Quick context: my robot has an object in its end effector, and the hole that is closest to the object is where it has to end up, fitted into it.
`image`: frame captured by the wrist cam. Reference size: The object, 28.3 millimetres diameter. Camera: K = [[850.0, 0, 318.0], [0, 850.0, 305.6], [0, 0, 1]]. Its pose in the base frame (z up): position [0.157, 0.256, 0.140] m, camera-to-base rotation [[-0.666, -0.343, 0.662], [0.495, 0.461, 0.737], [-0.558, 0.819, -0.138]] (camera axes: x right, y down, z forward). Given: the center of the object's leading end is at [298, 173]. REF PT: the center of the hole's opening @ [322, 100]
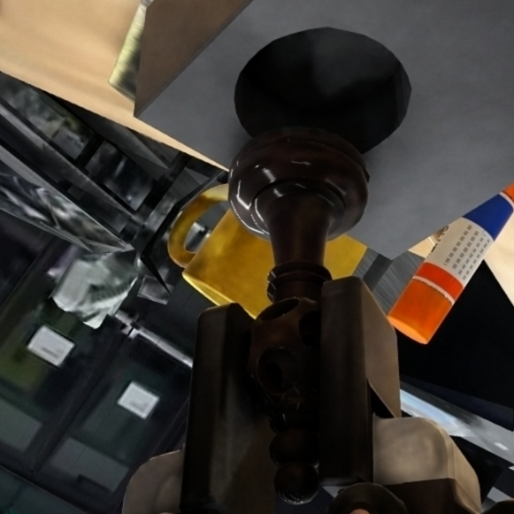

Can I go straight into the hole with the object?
Not yet. Shift the object 5.2 mm to the right and 16.9 mm nearer to the camera. Then push it straight in.

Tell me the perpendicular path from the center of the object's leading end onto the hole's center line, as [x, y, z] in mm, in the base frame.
[-9.4, -12.3, -8.5]

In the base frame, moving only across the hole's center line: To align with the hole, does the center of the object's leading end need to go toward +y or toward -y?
-y

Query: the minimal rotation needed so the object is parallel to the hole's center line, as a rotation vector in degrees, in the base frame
[-1, 0, -1]
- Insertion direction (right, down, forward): [-0.03, -0.84, 0.55]
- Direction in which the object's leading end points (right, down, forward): [-0.02, -0.83, 0.55]
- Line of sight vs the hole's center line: 43 degrees

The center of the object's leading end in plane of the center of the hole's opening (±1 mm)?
No
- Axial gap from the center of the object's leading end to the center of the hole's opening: 3.0 mm
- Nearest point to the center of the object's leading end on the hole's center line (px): [322, 111]
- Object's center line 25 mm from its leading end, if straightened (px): [300, 274]
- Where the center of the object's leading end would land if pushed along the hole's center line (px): [298, 163]
